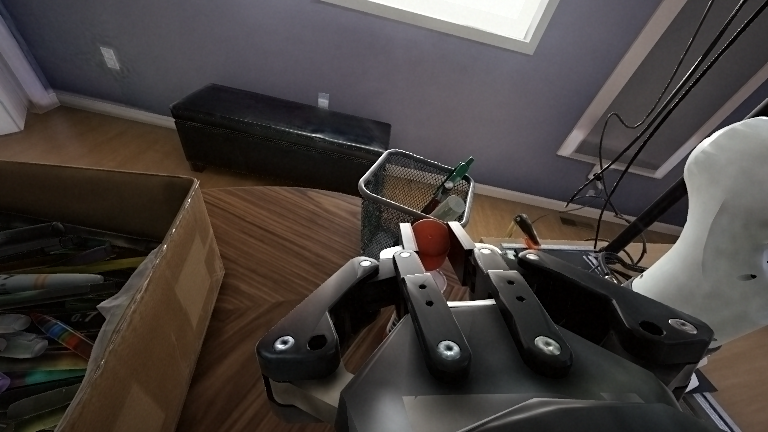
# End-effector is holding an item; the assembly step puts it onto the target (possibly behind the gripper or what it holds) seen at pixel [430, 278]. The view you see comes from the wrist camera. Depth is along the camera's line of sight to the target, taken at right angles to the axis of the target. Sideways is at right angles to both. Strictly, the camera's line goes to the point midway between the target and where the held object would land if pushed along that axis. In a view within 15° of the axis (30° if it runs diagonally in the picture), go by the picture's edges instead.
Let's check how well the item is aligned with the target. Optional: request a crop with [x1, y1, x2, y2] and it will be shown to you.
[370, 200, 470, 300]
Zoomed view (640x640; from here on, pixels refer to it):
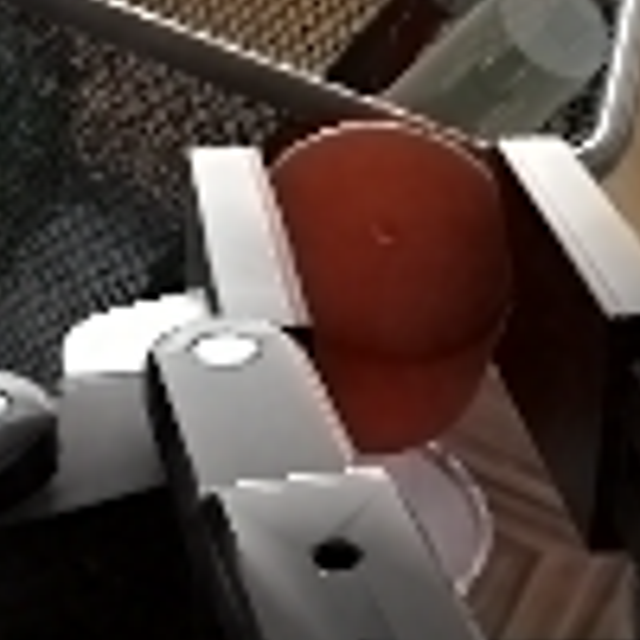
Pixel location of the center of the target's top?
(387, 504)
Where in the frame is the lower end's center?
(357, 339)
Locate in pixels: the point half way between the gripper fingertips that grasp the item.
(370, 237)
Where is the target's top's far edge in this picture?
(421, 433)
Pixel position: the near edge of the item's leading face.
(304, 443)
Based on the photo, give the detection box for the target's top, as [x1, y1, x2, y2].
[283, 416, 491, 599]
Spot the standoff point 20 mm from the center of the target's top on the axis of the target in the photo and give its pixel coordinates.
(451, 386)
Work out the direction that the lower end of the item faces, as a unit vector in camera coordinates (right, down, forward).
[0.00, 0.57, 0.82]
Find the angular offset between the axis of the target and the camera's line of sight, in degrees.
42°
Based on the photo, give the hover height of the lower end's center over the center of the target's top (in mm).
18.7 mm
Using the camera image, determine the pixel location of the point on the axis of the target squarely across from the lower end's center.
(447, 394)
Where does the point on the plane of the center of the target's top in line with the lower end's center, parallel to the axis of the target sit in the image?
(303, 450)
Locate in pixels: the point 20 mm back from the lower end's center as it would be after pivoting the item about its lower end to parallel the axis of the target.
(422, 202)
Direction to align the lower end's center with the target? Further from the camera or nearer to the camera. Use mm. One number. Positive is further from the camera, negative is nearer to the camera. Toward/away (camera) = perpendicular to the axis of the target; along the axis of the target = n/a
-1.1
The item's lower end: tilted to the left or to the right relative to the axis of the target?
Right
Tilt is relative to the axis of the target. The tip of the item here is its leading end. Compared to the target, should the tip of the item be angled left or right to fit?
Left.
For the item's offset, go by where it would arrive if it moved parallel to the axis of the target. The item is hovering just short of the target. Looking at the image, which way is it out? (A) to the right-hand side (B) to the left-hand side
B
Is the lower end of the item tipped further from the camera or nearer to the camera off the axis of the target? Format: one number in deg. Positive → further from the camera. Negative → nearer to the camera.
18
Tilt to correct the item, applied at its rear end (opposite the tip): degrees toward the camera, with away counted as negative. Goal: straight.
-18°
